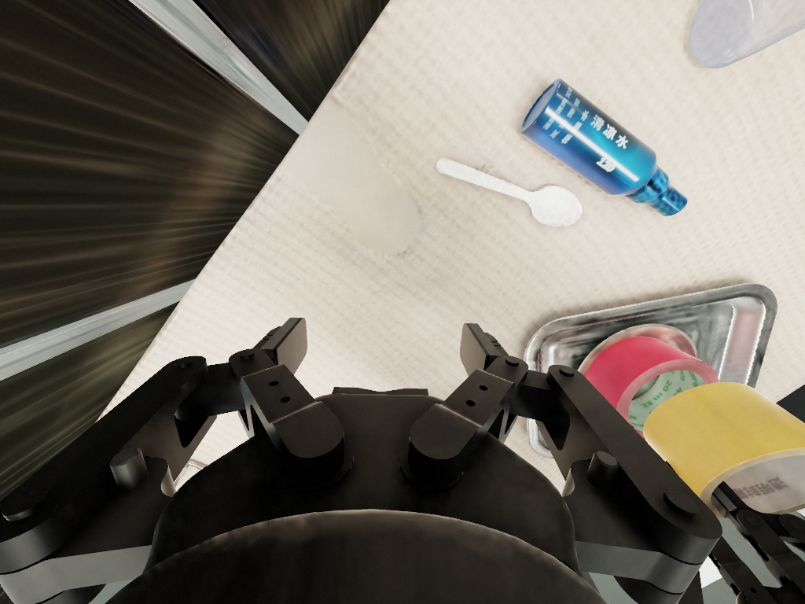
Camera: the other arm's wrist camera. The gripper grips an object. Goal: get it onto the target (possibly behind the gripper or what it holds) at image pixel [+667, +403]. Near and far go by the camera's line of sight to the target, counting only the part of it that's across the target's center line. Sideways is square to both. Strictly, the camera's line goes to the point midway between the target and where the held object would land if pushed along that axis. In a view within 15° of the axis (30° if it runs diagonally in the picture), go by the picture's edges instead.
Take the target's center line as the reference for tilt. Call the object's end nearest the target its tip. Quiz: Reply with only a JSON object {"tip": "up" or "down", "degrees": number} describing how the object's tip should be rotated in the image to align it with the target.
{"tip": "down", "degrees": 10}
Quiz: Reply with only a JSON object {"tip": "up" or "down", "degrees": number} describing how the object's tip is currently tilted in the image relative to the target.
{"tip": "up", "degrees": 10}
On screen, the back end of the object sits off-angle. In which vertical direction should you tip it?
Up
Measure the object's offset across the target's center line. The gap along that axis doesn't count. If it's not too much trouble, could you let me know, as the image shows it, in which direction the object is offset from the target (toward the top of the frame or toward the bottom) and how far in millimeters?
Toward the top of the frame, 4.5 mm
